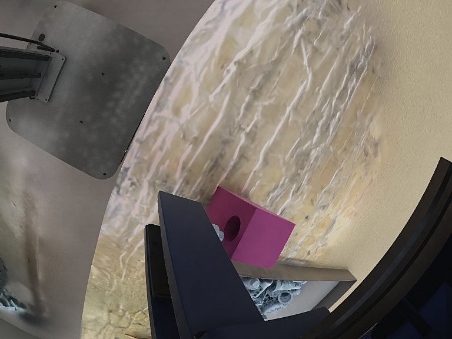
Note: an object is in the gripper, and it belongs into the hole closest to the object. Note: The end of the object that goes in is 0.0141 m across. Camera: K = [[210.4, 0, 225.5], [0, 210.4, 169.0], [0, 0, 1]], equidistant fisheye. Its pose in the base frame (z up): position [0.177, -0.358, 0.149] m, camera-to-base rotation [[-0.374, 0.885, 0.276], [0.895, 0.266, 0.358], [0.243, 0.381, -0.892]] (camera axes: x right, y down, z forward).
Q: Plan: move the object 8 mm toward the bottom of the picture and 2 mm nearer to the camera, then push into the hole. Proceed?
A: No. That move goes the wrong way. Swing the object's tail end 8 degrees nearer to the camera, pivoting on its leading end. Shift the object 8 mm toward the top of the picture and 2 mm nearer to the camera. Then push it straight in.

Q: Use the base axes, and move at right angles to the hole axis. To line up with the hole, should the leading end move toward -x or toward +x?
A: -x

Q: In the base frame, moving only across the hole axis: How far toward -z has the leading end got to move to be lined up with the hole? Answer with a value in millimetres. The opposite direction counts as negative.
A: 3

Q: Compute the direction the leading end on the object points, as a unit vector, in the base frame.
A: [0.08, 0.99, 0.10]

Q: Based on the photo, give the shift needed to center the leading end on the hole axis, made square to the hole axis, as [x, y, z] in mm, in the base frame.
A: [-7.4, 1.3, -2.7]

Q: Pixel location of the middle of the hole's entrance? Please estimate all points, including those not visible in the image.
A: [231, 228]

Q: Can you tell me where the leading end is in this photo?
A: [220, 238]

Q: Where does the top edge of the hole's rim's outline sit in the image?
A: [236, 215]

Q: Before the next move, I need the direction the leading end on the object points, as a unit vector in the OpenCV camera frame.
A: [0.88, 0.38, 0.28]

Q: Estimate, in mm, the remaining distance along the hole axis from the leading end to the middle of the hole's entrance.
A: 4 mm

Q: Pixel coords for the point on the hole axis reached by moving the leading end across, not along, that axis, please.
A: [226, 226]

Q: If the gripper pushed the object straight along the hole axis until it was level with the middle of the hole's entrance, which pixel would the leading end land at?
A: [226, 240]

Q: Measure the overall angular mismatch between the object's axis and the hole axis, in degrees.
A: 8
